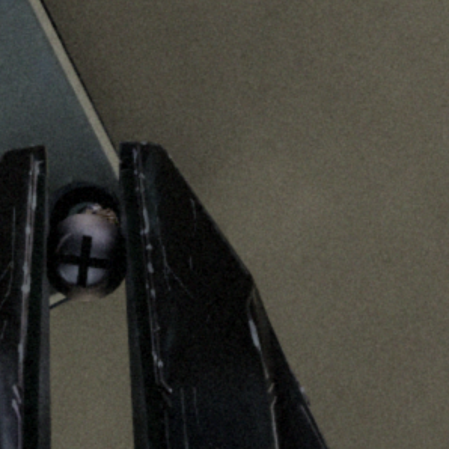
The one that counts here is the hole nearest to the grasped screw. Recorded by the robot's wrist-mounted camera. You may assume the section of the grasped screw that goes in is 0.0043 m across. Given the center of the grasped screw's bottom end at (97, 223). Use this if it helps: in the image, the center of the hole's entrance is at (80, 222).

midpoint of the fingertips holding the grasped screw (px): (82, 155)
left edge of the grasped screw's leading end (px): (76, 223)
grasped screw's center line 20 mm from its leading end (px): (87, 253)
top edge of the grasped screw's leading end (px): (97, 202)
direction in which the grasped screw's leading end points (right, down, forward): [0.06, -0.04, 1.00]
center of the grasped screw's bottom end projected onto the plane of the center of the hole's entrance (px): (98, 223)

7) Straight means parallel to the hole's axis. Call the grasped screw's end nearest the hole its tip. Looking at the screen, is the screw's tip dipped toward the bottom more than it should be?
No

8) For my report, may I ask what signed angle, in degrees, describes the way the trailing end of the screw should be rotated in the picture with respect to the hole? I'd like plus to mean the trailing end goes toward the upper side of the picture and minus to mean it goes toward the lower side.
+8.0°

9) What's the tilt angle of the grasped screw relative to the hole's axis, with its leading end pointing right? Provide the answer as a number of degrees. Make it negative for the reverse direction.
-0.5
